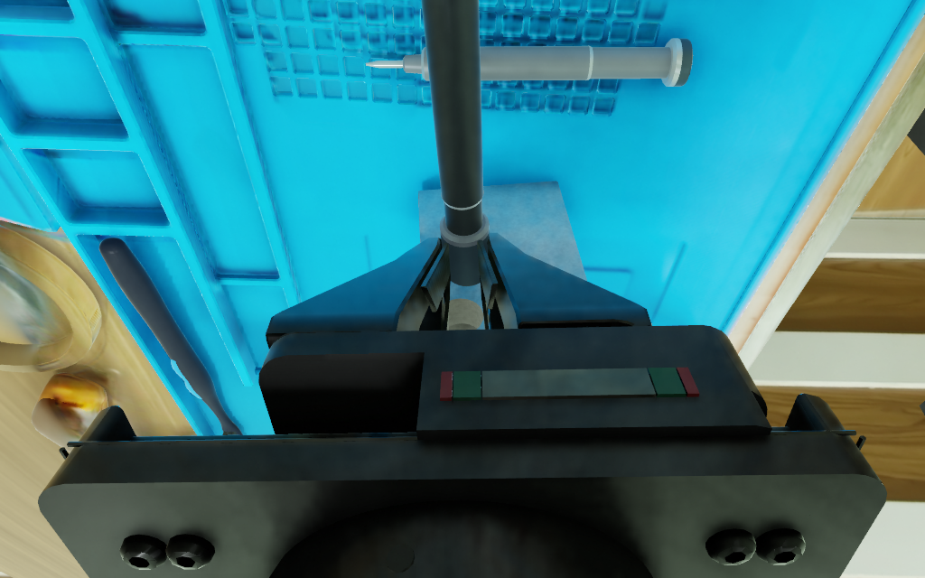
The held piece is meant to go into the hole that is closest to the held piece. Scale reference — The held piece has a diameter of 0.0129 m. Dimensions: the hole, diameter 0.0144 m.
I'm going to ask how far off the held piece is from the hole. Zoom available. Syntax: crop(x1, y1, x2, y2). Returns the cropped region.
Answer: crop(260, 110, 560, 410)
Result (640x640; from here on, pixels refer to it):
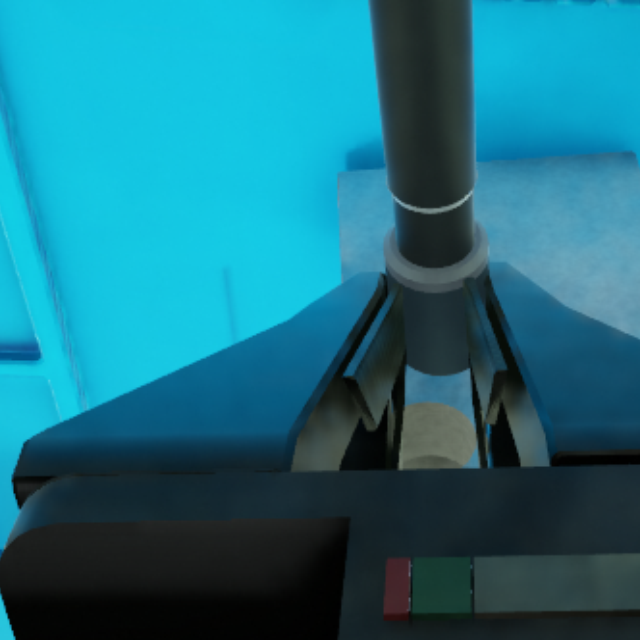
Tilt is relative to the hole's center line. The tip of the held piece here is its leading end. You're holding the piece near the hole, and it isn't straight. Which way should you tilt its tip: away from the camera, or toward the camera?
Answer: toward
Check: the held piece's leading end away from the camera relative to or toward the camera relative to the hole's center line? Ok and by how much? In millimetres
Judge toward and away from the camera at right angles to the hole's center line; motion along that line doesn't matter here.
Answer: away, 2.2 mm
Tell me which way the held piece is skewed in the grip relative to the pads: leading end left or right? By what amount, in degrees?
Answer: 0°
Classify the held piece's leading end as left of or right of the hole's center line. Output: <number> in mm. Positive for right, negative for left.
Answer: 2.8
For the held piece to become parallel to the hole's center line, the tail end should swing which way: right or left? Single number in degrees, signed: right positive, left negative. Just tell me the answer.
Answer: 1
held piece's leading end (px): (442, 341)
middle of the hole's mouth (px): (426, 439)
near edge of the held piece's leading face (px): (444, 379)
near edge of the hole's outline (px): (427, 479)
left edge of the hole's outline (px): (376, 441)
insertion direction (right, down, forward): [0.03, 0.67, 0.75]
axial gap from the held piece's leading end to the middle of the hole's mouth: 18.2 mm
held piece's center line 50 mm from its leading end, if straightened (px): (430, 12)
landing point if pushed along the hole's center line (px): (445, 427)
